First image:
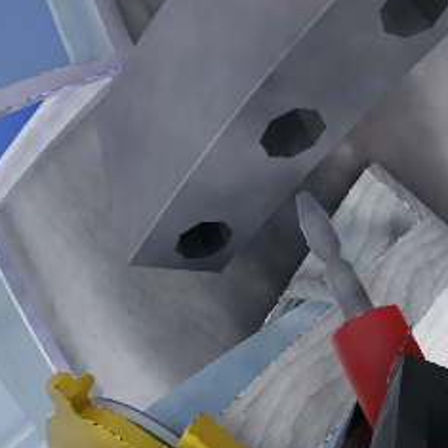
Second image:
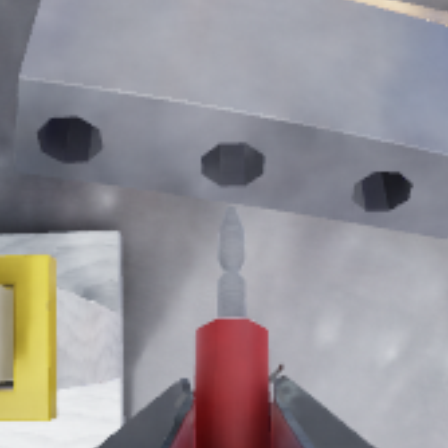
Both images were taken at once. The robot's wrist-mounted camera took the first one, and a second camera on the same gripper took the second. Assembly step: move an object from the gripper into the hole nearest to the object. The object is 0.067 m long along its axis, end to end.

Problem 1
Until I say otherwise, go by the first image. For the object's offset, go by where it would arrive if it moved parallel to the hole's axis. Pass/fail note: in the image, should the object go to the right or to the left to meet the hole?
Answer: To the right

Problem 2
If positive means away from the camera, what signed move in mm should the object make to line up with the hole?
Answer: +3 mm
